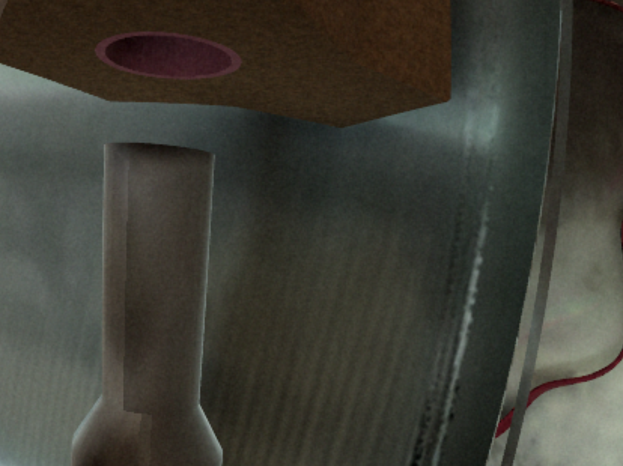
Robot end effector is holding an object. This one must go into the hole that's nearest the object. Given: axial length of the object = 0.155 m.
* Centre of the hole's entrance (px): (168, 57)
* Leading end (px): (160, 147)
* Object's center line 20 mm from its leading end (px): (148, 277)
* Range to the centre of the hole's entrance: 10.9 cm

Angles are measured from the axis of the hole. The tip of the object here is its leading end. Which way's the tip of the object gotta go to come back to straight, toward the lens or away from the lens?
Away

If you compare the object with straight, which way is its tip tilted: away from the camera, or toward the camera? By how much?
Toward the camera, 5 degrees

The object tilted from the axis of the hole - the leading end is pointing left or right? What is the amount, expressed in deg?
0 deg
